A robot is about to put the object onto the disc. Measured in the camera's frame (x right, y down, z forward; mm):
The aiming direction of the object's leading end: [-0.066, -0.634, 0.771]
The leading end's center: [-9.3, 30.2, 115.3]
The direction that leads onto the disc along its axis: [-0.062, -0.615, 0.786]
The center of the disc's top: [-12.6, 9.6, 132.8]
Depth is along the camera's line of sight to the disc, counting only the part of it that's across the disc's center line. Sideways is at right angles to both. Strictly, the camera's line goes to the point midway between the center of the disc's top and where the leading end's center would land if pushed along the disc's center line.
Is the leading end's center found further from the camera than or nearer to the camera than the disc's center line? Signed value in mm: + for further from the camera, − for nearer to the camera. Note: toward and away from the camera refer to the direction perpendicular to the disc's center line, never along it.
+5
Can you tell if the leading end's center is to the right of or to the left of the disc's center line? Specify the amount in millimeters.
2 mm right
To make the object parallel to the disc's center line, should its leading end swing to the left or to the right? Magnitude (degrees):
0.4 deg right
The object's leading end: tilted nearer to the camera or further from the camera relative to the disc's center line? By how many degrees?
1.4 deg nearer
